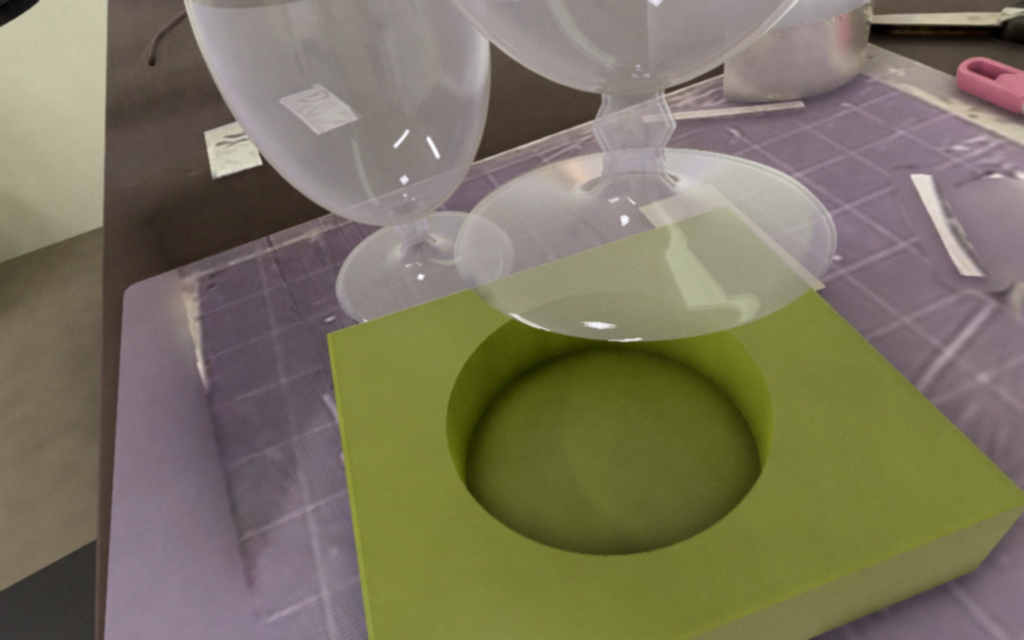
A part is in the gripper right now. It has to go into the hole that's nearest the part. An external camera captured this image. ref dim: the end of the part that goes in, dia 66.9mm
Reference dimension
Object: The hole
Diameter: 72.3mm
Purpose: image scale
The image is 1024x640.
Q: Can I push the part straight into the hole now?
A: No. Tilt the part's top 8 degrees nearer to the camera, pivoting on its lower end. Shift the part 8.2 mm to the left and 5.7 mm nearer to the camera. Then slide it straight in.
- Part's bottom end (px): [634, 229]
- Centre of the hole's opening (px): [602, 401]
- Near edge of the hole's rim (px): [606, 555]
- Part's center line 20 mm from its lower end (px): [633, 122]
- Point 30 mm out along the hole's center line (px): [594, 306]
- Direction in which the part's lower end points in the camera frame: [0.12, 0.79, 0.60]
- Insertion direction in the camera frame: [0.15, 0.70, 0.70]
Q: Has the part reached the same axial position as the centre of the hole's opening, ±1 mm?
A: No
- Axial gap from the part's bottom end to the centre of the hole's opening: 43.6 mm
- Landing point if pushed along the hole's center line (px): [637, 380]
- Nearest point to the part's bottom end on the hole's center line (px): [589, 251]
